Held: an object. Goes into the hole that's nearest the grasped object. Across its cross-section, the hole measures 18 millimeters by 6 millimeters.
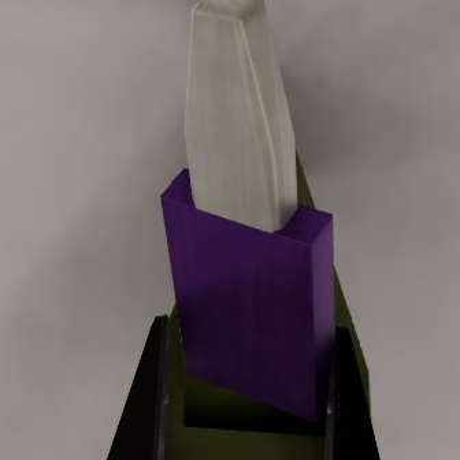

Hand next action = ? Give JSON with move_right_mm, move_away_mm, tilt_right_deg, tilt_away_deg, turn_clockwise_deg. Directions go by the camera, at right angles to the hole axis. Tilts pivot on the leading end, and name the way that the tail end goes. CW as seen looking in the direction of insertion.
{"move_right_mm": 0.4, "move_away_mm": 0.2, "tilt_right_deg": 7, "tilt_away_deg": -1, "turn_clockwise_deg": -27}
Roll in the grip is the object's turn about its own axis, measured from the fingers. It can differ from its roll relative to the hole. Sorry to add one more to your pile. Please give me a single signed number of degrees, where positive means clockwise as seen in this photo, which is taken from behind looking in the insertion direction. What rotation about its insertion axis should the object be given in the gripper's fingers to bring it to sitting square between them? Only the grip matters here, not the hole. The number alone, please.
-26
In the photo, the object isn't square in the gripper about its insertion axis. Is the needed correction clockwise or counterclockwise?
Counterclockwise
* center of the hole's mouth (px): [259, 411]
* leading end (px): [259, 382]
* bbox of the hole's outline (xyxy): [182, 385, 337, 437]
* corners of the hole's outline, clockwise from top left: [185, 385], [336, 396], [337, 437], [182, 426]
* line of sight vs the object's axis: 39°
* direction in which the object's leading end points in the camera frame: [0.12, 0.69, 0.72]
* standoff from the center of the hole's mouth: 0.6 cm
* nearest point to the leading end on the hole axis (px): [263, 382]
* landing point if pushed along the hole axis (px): [256, 412]
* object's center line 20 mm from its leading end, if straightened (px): [273, 263]
